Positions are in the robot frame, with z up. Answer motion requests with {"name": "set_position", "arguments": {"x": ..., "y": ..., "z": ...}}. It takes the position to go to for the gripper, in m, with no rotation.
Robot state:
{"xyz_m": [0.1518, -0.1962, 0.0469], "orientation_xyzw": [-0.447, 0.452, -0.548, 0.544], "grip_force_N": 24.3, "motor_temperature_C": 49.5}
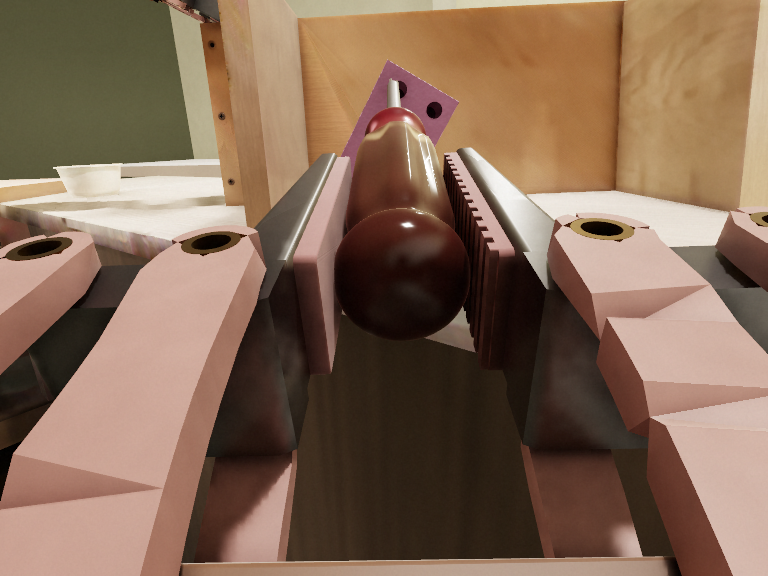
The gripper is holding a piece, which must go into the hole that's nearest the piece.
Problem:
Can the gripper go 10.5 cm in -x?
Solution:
{"name": "set_position", "arguments": {"x": 0.0468, "y": -0.1962, "z": 0.0469}}
